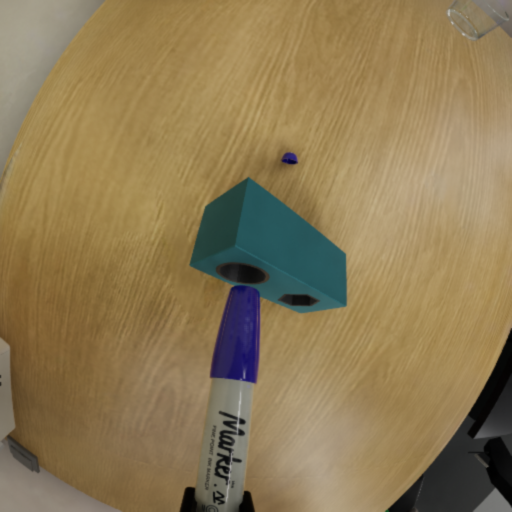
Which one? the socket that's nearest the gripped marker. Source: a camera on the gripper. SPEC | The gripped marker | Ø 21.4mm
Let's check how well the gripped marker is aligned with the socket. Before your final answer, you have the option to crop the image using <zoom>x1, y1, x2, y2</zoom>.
<zoom>140, 240, 370, 470</zoom>
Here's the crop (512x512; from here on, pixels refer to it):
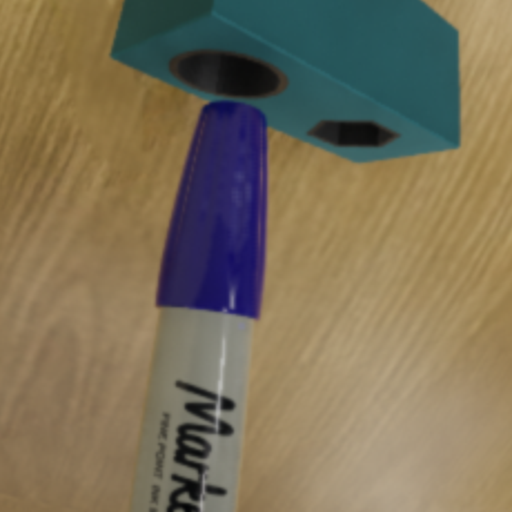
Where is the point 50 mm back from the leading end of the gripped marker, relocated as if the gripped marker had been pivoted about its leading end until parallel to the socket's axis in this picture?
[199, 340]
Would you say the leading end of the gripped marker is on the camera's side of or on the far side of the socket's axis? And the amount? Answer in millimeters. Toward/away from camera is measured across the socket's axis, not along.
Camera's side, 6 mm
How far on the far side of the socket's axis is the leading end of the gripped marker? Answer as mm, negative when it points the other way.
-6
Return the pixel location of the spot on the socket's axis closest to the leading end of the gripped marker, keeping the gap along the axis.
[220, 121]
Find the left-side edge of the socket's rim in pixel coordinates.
[176, 68]
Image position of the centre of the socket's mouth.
[228, 76]
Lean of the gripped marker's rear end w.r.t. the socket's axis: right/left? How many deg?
Right, 1°
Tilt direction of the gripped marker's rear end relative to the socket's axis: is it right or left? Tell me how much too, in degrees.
Right, 1°
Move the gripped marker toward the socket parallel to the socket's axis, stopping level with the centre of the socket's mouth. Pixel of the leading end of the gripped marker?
[240, 69]
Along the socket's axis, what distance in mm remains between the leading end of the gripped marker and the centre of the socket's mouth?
12 mm
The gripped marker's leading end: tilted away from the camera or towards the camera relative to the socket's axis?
Away
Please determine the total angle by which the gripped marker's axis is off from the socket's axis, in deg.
7°
